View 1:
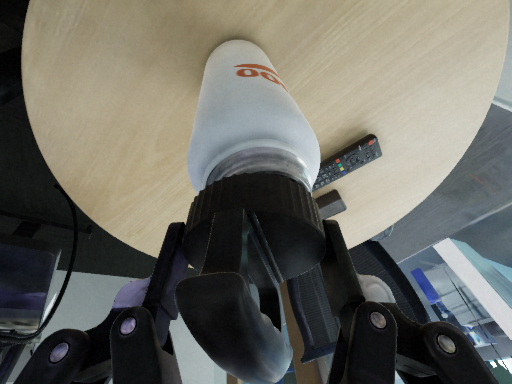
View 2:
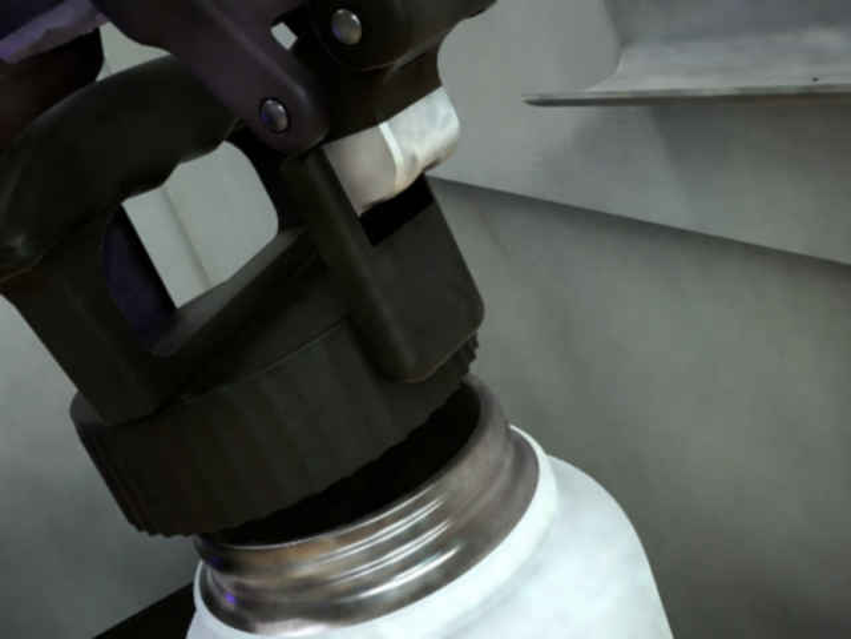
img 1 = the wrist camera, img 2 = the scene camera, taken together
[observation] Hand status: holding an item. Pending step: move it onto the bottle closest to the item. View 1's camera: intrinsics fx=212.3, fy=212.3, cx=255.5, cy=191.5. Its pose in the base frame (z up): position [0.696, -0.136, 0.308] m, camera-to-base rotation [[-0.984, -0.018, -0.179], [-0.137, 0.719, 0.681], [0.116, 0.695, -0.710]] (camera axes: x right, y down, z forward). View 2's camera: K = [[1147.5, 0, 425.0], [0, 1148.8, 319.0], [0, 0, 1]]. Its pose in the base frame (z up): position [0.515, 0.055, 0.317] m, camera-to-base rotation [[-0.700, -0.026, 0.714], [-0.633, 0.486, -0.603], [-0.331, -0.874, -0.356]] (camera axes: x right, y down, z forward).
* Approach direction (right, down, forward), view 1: [-0.12, -0.69, 0.71]
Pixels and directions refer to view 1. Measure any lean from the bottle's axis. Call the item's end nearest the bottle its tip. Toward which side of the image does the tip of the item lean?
Right
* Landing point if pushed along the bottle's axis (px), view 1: (253, 211)
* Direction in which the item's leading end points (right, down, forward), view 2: [0.42, 0.86, 0.31]
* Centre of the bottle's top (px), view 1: (262, 210)
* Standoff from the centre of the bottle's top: 6 mm
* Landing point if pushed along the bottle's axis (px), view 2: (315, 445)
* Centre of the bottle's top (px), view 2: (337, 445)
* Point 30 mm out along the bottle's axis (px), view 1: (271, 259)
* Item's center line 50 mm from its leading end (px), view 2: (165, 164)
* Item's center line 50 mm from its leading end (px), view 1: (255, 326)
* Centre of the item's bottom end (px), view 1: (254, 220)
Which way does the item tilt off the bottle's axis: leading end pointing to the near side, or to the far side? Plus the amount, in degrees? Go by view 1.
Near side, 1 degree
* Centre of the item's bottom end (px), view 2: (302, 417)
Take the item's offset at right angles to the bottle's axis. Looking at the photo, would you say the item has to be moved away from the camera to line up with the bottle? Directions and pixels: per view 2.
No
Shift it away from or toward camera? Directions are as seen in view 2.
Toward
